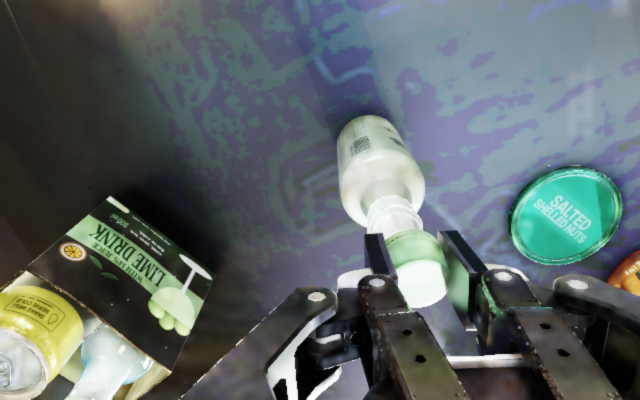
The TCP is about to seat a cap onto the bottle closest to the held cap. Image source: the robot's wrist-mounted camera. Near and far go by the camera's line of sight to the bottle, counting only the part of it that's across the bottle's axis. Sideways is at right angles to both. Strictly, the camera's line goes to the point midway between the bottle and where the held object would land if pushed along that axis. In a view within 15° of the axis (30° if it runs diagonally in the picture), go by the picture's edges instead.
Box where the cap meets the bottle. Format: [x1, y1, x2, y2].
[360, 220, 460, 320]
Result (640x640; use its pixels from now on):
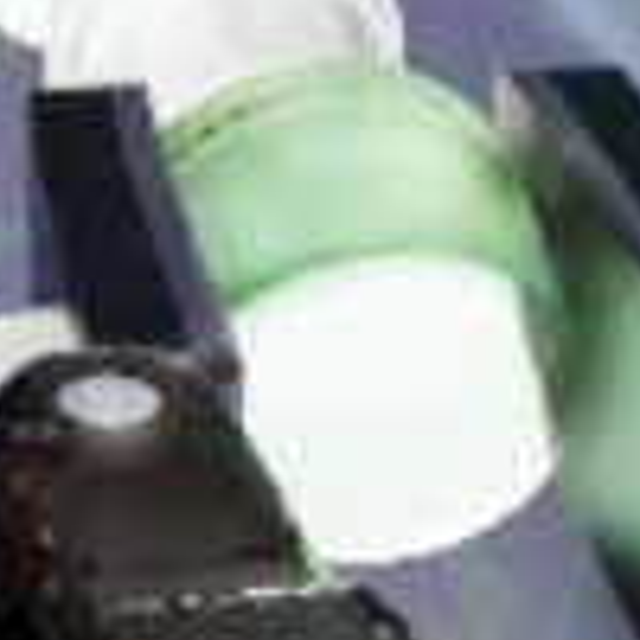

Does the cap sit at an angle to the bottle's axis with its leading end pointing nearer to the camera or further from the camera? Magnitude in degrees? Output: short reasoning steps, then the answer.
Leading end at [316, 218]
10 mm back along its center line: [347, 318]
If it were straight, that would be at [346, 302]
The difference has a component of 15.4 px further from the camera
At about 13.85 px/mm, that's 15.4 / 13.85 = 1.1 mm
Its rear end leans asin(1.1 / 10) = 6° that way, so its leading end points nearer to the camera
So: 6° nearer

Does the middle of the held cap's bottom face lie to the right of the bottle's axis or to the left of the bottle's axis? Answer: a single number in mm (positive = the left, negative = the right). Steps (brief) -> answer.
Leading end at [316, 218], bottle at [264, 196]
Gap along the axis ≈ 3.9 mm
Pushed straight on, it lands at [306, 187]
Its miss has a component of 43.0 px to the right
Scale that way ≈ 15.4 px/mm
Offset = 43.0 / 15.4 = 2.8 mm
So: -2.8
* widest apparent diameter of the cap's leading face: 394 px
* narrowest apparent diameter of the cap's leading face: 306 px
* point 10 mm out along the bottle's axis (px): [289, 278]
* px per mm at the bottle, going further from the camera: 13.1
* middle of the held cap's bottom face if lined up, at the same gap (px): [273, 227]
